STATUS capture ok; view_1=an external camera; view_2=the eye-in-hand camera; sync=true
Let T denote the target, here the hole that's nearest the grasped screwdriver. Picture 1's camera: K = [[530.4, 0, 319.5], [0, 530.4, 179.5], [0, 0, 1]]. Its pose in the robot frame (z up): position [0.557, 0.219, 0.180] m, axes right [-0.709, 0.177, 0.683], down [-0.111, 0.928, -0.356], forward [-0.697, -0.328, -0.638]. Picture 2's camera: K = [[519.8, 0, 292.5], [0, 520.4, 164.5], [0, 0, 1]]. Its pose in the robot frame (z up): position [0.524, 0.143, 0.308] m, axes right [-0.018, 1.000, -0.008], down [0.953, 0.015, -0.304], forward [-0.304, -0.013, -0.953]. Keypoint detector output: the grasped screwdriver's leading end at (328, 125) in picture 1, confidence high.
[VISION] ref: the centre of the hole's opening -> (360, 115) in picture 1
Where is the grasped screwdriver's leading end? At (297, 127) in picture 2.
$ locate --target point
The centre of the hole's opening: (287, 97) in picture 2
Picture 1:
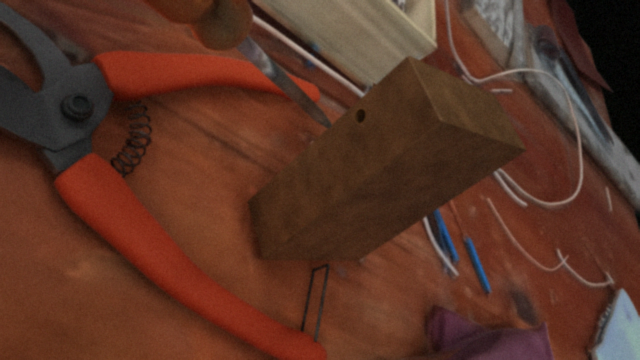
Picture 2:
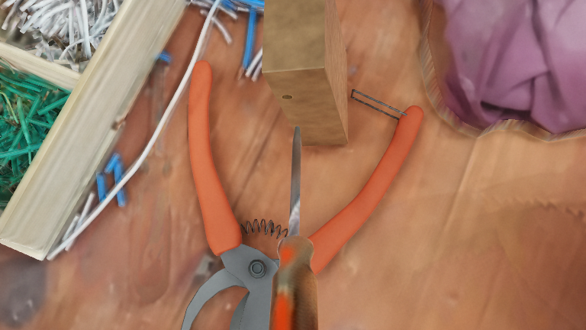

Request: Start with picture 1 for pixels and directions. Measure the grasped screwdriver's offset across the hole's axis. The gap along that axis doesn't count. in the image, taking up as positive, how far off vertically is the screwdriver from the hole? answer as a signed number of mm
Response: -6.2 mm

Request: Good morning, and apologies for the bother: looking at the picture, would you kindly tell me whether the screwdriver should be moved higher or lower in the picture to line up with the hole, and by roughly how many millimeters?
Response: Higher, by 6.2 mm

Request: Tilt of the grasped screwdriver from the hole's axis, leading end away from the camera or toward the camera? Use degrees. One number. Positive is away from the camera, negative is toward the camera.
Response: +19

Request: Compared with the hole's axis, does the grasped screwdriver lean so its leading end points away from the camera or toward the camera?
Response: Away

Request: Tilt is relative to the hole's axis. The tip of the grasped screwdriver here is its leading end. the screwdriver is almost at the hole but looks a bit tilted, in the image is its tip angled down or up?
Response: its tip is angled down.

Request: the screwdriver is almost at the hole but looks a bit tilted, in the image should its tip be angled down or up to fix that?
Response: its tip should be angled up.
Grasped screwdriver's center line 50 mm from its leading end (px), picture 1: (259, 60)
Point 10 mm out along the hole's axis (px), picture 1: (341, 110)
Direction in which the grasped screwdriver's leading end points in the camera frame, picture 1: [0.38, 0.25, 0.89]
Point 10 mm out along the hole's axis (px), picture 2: (286, 115)
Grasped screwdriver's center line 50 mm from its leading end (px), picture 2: (295, 210)
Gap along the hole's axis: 14.8 mm
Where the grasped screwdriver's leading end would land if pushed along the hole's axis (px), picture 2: (297, 100)
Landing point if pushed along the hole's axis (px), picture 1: (356, 132)

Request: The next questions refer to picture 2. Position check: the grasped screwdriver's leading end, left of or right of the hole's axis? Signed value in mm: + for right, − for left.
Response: +5.4

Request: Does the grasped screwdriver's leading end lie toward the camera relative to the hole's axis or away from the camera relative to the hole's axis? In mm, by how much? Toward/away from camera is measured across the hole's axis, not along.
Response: Away, 3.1 mm
